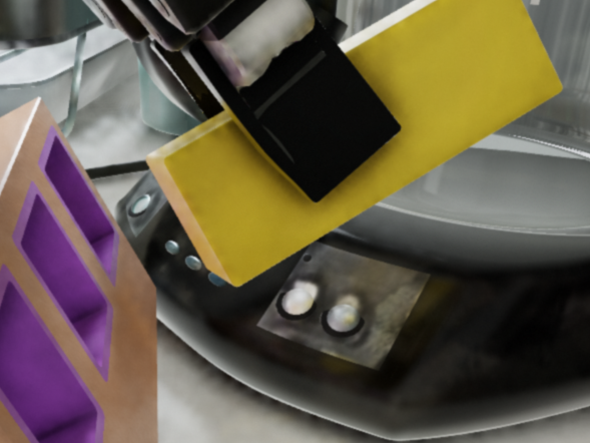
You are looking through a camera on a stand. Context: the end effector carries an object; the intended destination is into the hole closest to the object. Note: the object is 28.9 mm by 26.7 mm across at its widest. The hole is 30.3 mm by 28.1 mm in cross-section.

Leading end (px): (186, 219)
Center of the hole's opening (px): (68, 277)
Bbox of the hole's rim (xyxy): [20, 192, 107, 369]
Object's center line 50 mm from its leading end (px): (390, 99)
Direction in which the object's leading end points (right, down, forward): [-0.86, 0.51, -0.11]
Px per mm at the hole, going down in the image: 4.9
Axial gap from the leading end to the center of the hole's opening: 27 mm
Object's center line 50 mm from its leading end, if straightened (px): (412, 106)
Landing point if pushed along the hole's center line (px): (73, 277)
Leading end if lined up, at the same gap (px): (183, 218)
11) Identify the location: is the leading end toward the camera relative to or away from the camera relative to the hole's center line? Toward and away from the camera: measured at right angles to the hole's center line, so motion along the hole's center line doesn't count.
Away
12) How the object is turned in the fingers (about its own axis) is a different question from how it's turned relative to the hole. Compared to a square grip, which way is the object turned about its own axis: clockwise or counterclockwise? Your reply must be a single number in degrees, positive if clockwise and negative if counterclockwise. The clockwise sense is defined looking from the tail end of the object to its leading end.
6
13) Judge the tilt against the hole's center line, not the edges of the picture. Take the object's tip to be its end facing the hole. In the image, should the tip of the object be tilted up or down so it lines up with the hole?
up
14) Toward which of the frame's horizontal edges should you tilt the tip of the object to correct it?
Toward the top edge
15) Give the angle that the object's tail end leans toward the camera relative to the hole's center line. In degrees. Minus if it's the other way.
-15
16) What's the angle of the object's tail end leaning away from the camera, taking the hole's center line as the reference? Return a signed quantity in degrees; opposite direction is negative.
15
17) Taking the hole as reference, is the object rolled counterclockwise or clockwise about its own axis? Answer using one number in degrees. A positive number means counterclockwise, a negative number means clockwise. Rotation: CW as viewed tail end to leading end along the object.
-11
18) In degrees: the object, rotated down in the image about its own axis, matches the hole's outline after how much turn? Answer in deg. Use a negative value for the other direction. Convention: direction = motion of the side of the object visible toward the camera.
11
